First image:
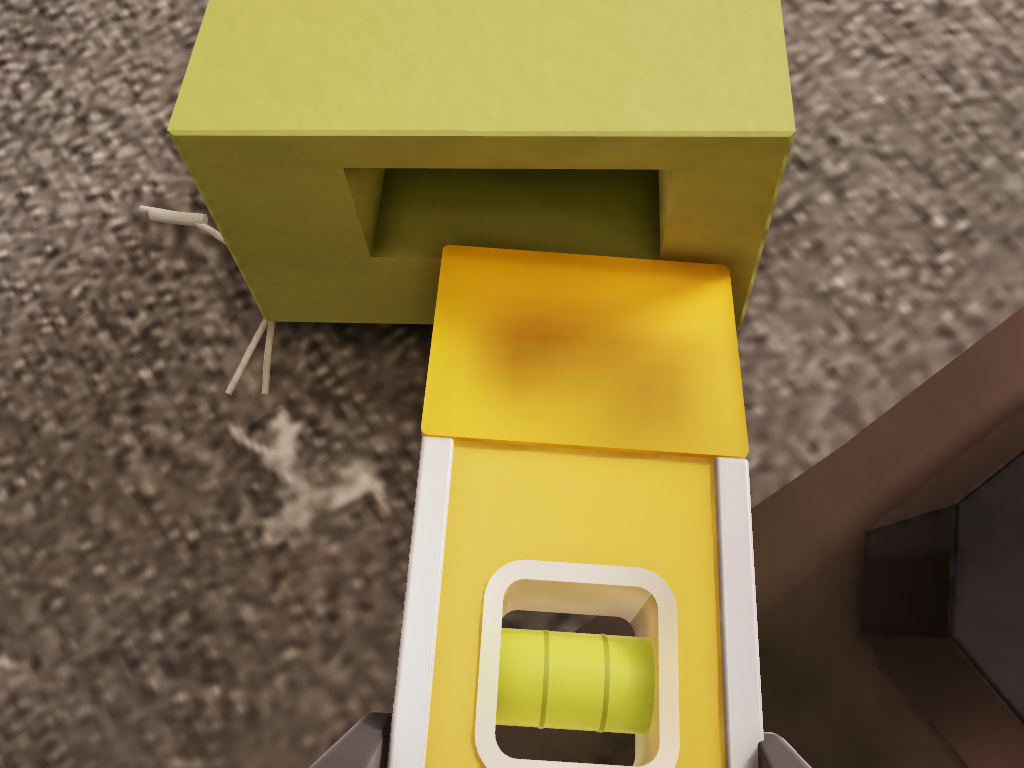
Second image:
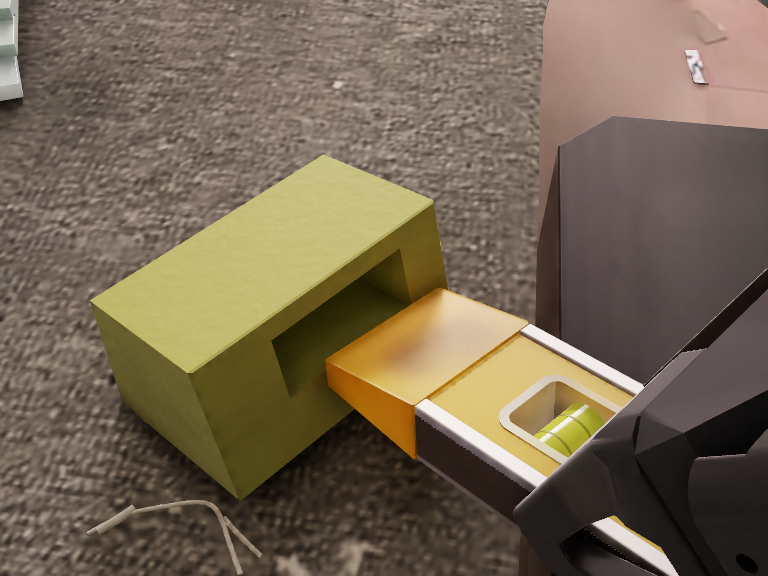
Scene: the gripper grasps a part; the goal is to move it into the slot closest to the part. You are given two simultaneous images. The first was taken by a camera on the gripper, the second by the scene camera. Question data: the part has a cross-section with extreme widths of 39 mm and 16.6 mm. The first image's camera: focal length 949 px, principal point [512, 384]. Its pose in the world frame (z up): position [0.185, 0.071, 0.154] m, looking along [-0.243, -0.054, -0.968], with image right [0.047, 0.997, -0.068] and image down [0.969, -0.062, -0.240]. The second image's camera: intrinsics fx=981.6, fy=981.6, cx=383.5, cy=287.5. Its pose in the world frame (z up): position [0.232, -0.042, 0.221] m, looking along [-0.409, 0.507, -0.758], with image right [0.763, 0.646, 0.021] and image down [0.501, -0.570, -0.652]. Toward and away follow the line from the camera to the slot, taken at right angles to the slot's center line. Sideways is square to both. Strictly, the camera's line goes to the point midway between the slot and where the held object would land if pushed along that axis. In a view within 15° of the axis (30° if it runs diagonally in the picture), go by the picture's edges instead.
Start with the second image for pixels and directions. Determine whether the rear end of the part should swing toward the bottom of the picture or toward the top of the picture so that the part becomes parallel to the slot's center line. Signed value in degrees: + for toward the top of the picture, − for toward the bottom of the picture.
2.0
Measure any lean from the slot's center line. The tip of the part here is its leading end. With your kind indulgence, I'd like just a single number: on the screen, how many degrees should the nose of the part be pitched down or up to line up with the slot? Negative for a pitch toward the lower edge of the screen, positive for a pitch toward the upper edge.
-2.0°
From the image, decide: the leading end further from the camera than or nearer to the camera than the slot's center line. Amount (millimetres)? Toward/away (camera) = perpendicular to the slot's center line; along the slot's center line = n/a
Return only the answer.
further, 14 mm
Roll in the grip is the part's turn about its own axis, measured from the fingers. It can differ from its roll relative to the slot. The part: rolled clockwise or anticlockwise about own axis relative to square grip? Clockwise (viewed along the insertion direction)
clockwise
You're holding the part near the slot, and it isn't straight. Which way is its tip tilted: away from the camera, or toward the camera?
toward
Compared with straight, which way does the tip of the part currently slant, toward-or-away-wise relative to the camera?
Toward the camera
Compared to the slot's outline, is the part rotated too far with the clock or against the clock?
with
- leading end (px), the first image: [583, 269]
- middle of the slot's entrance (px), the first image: [509, 216]
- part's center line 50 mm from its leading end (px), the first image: [573, 631]
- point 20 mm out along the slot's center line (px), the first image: [499, 346]
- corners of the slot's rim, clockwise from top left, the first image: [343, 167], [672, 169], [660, 260], [370, 256]
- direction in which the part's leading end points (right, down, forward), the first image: [0.06, -0.90, 0.44]
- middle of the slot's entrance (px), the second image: [345, 321]
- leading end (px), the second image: [384, 333]
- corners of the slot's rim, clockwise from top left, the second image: [271, 340], [399, 248], [411, 305], [290, 398]
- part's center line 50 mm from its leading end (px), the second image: [542, 432]
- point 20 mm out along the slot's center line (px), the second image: [404, 355]
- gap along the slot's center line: 1 mm
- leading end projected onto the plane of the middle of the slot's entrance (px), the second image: [382, 333]
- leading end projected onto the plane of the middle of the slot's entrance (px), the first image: [583, 266]
